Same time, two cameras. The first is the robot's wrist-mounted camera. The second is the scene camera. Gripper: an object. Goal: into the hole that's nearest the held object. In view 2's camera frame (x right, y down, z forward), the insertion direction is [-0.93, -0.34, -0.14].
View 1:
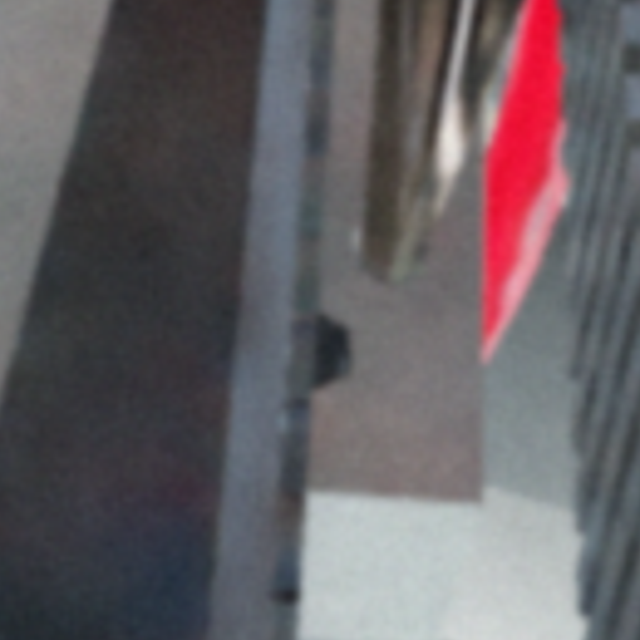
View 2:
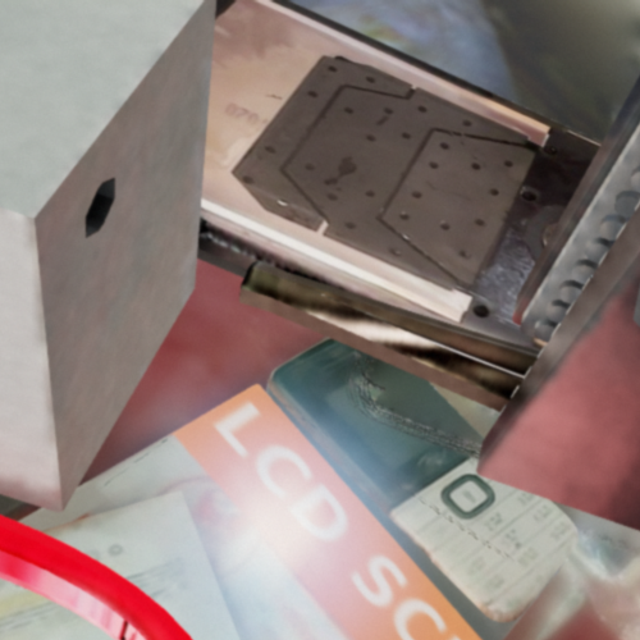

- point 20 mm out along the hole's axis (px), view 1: (324, 219)
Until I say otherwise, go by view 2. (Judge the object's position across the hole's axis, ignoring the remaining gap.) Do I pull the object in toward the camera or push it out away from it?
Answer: Push it out away from the camera, 4.8 mm.
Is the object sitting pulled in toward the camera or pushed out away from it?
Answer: Pulled in toward the camera, 4.8 mm.
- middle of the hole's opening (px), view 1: (302, 349)
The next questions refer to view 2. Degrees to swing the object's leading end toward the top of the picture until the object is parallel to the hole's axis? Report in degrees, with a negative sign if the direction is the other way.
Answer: 0
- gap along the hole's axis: 19.8 mm
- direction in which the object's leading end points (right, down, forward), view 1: [-0.10, 0.66, 0.75]
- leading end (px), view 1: (390, 254)
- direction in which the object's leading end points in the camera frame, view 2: [-0.93, -0.33, -0.15]
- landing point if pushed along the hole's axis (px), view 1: (362, 380)
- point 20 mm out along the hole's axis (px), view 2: (261, 265)
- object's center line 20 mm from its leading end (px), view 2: (406, 336)
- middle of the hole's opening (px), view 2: (100, 207)
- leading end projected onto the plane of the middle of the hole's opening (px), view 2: (80, 220)
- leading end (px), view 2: (246, 280)
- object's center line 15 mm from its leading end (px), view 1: (411, 138)
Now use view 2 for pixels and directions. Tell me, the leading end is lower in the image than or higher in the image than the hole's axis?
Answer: lower
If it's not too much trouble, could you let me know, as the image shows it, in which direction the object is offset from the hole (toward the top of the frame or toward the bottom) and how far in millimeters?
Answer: Toward the bottom of the frame, 2.3 mm
